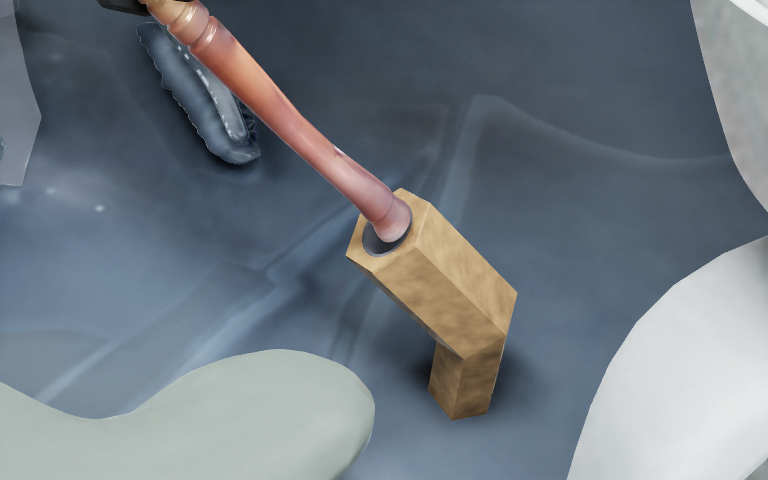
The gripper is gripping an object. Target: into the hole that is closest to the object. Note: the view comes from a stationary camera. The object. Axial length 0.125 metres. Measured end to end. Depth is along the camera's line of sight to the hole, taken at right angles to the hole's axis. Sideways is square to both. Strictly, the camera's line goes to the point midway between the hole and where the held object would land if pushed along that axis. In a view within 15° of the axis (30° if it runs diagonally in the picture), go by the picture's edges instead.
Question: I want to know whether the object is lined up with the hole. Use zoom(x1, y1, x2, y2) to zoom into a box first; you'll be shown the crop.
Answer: zoom(290, 100, 490, 300)
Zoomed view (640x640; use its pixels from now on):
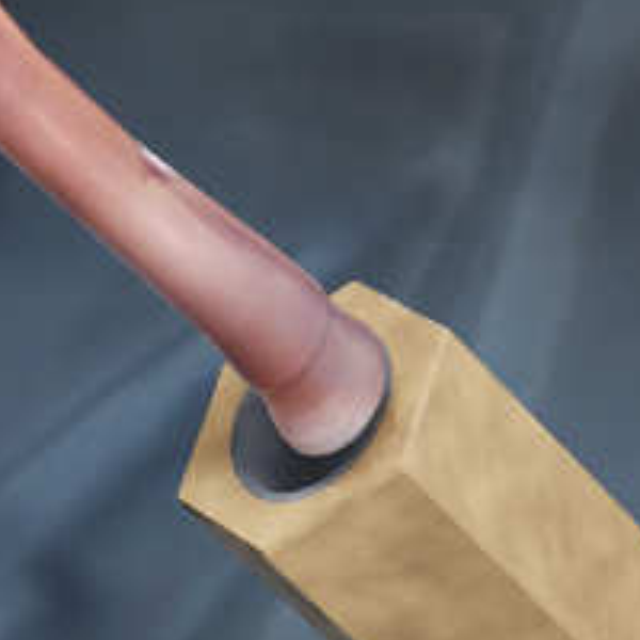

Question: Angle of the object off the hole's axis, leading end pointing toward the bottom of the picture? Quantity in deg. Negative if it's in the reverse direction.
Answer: -0.3

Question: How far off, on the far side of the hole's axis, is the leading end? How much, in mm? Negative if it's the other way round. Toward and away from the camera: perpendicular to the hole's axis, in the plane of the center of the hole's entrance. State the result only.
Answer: -5
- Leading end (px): (342, 400)
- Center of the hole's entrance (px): (308, 413)
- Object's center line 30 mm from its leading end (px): (92, 157)
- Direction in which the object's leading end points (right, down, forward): [0.58, 0.55, 0.60]
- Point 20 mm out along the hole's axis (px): (147, 256)
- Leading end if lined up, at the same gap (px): (288, 393)
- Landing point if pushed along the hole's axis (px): (362, 420)
